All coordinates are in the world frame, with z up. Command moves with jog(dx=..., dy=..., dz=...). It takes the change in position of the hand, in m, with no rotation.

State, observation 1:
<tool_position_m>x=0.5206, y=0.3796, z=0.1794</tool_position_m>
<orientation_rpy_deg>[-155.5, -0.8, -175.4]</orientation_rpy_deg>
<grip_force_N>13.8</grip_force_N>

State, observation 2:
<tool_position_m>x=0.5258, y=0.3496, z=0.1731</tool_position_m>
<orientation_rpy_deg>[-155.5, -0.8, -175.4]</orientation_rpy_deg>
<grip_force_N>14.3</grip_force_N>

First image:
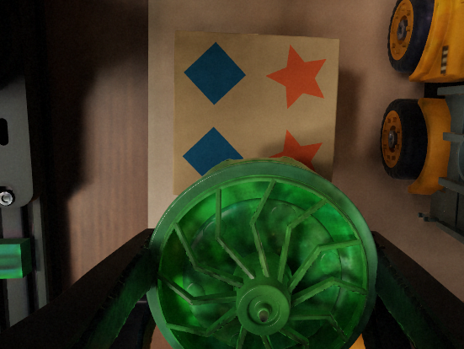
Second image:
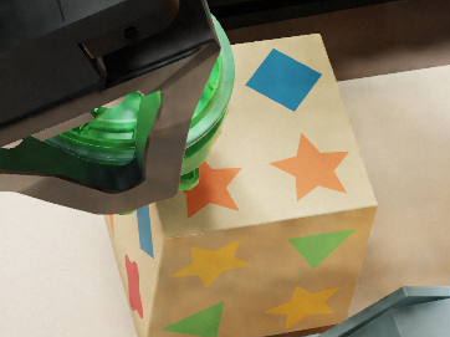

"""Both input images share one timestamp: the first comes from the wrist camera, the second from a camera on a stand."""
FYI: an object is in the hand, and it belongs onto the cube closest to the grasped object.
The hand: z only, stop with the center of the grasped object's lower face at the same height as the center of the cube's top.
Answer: jog(dx=0.0000, dy=0.0000, dz=-0.0145)
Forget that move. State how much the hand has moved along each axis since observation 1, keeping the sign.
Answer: x=0.0052, y=-0.0300, z=-0.0063
